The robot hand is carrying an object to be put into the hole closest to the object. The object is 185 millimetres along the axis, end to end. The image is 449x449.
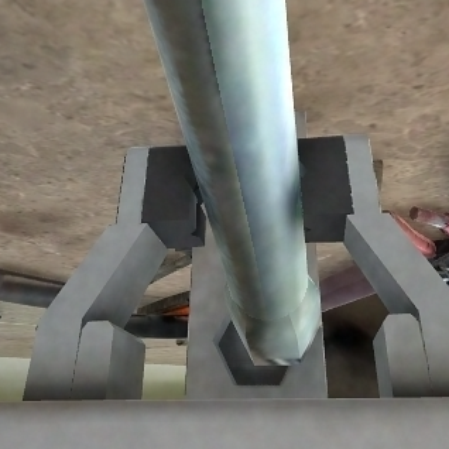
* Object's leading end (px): (277, 324)
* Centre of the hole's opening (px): (256, 339)
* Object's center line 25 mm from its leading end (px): (270, 287)
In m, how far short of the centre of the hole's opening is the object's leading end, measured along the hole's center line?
Can't tell exactly when looking along the axis: probably 0.0160 to 0.0380 m. A look from the side would settle it.
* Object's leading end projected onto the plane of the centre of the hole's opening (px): (282, 336)
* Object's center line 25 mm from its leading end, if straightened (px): (271, 310)
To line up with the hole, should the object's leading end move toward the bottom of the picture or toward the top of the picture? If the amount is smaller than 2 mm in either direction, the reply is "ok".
ok
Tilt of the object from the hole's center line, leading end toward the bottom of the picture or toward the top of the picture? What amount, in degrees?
13° down
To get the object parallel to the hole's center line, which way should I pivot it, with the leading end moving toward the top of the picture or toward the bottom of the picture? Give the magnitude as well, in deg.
13° up
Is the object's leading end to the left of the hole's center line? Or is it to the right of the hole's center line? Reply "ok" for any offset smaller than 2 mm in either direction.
Right
